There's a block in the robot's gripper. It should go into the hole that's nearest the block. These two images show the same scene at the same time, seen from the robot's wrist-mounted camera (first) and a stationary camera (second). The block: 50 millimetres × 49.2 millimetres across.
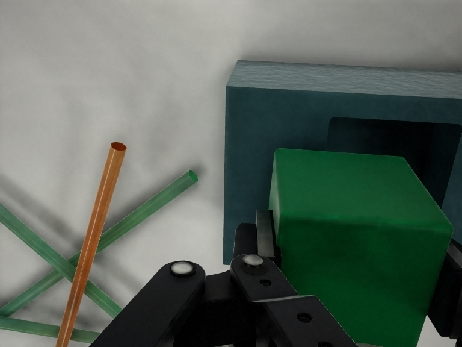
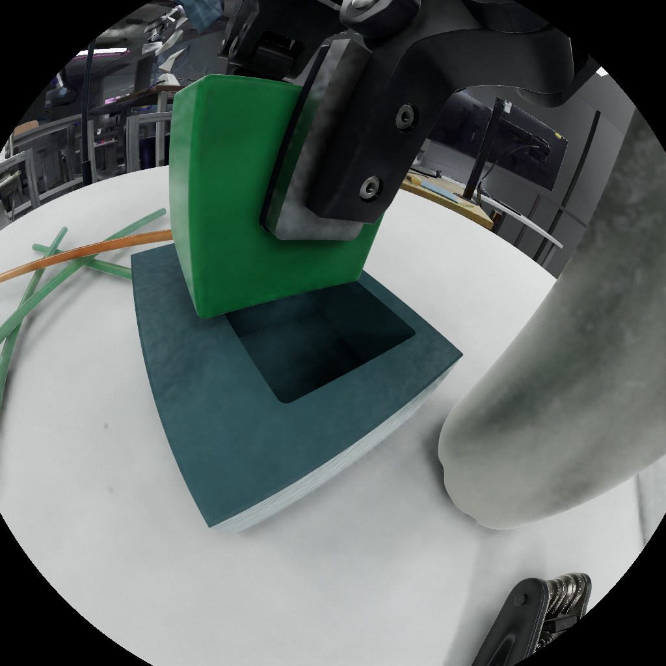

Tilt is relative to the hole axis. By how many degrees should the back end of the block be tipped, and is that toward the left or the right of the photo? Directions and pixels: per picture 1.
4°, toward the left.
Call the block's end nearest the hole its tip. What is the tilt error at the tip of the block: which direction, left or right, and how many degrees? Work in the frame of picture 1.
Left, 4°
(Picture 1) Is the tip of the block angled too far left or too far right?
Too far left
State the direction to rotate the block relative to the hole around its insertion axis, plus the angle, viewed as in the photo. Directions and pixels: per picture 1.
counterclockwise, 2°
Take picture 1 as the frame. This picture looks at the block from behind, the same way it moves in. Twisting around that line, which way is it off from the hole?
Clockwise.
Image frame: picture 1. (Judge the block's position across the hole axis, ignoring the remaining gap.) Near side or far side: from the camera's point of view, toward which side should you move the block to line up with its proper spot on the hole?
Near side
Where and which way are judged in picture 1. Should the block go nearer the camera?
Yes
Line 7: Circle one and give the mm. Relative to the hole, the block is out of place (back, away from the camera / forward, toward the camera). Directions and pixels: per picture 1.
Back, away from the camera, 1.0 mm
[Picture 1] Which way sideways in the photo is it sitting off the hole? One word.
left
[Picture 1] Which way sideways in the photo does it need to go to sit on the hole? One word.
right
